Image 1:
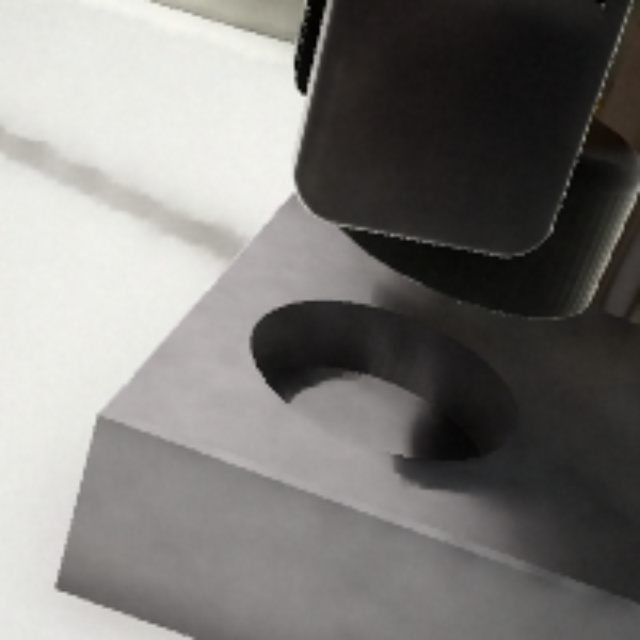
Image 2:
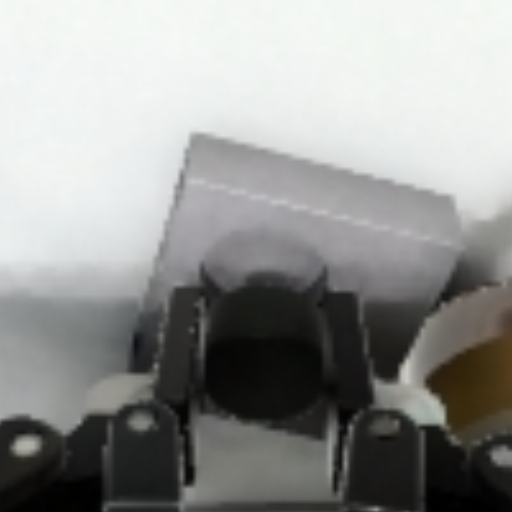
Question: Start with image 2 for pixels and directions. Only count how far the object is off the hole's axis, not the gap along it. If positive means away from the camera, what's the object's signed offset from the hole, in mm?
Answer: +2.2 mm

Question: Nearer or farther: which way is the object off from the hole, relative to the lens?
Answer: Farther

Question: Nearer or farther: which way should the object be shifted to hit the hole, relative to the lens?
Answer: Nearer

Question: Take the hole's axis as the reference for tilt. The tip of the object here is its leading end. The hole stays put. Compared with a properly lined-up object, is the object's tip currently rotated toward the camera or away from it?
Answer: The tip is rotated 2° toward the camera.
